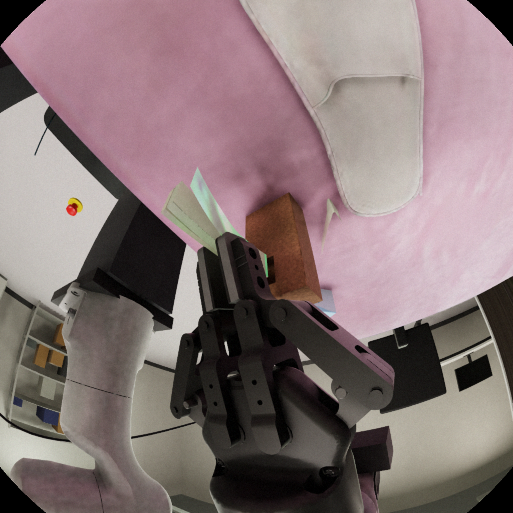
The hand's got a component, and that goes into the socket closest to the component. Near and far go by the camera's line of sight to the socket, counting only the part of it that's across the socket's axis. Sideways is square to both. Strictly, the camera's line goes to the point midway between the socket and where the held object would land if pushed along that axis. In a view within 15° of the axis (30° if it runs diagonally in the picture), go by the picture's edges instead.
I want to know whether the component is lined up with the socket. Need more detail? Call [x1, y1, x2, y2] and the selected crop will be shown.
[180, 200, 300, 320]
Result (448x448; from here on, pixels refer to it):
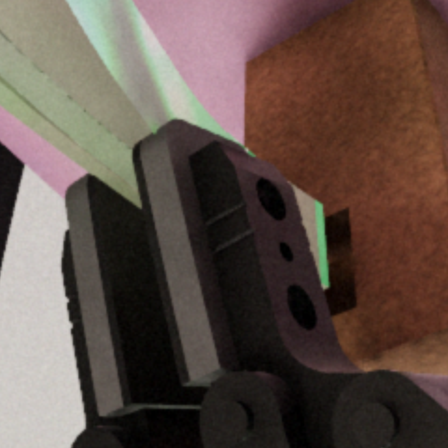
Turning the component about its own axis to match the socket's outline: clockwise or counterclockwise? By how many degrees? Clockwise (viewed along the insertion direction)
Clockwise, 2°
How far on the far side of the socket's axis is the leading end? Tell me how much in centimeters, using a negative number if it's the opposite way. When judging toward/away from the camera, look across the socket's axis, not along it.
+0.28
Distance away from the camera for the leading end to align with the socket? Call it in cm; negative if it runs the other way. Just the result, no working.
-0.28
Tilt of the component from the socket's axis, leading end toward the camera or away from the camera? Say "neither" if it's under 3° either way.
neither
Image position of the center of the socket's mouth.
(321, 268)
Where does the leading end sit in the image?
(304, 254)
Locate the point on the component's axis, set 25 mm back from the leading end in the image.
(214, 181)
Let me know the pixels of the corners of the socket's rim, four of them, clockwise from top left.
(290, 233), (348, 206), (356, 306), (293, 331)
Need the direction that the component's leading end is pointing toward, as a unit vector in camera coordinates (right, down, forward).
[0.60, 0.51, 0.62]
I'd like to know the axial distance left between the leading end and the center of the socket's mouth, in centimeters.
0.28 cm
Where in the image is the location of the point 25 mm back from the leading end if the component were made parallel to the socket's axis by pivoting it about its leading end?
(215, 182)
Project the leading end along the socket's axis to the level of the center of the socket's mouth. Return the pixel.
(313, 262)
